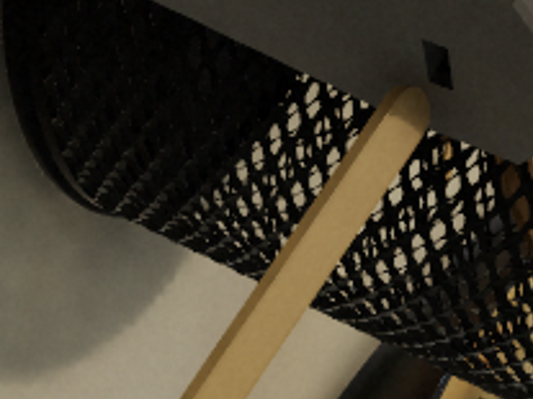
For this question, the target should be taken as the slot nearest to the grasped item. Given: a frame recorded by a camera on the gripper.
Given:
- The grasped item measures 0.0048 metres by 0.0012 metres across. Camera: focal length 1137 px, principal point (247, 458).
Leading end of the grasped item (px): (420, 93)
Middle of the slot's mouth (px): (437, 65)
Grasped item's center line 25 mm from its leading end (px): (234, 366)
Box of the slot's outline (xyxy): [421, 38, 453, 91]
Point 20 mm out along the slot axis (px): (301, 309)
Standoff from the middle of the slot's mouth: 0.1 mm
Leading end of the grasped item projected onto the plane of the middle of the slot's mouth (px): (421, 91)
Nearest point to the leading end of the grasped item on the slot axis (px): (436, 67)
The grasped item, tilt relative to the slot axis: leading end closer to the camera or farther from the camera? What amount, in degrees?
Closer, 1°
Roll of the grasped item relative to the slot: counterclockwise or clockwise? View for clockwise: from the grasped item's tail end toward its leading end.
Counterclockwise
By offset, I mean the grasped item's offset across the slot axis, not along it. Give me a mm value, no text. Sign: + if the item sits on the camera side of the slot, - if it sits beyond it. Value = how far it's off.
-5.1
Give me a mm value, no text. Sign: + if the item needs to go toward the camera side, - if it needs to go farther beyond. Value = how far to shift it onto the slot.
5.1
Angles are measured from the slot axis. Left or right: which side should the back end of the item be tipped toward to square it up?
Right
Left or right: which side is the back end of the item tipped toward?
Left
